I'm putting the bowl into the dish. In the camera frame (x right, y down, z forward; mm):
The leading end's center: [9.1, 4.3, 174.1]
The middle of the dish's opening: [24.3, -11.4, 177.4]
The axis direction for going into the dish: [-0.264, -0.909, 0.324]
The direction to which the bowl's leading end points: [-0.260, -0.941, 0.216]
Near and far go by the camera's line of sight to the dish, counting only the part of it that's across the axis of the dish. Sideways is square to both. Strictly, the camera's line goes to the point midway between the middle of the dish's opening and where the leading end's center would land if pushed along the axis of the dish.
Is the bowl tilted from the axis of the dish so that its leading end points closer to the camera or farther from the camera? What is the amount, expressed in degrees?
closer, 6.3 deg

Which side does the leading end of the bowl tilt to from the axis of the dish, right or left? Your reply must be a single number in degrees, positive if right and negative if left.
+1.4

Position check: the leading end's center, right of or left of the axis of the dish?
left
